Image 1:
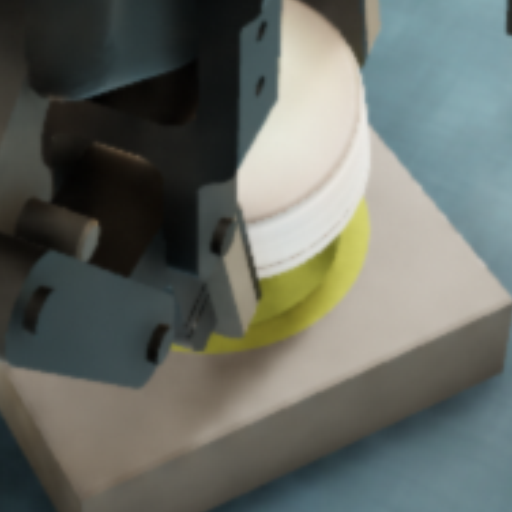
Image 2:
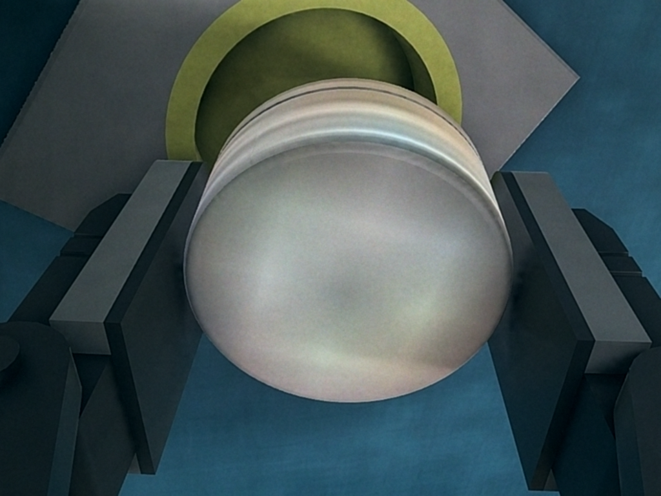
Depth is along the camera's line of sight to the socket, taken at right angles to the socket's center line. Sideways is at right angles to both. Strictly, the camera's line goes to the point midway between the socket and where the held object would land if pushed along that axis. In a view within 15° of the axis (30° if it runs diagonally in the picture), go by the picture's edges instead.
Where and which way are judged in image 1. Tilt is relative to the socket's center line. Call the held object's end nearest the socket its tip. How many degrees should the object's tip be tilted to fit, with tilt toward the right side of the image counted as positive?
-5°
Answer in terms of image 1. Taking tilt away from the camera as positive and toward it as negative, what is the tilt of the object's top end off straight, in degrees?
-15°
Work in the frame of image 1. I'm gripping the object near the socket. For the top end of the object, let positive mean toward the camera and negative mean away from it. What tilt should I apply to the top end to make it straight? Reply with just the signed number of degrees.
-15
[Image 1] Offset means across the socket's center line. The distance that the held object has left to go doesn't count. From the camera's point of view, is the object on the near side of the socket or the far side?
The near side.
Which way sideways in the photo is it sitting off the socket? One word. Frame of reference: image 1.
right
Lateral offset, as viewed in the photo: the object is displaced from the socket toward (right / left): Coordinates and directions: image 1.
Right
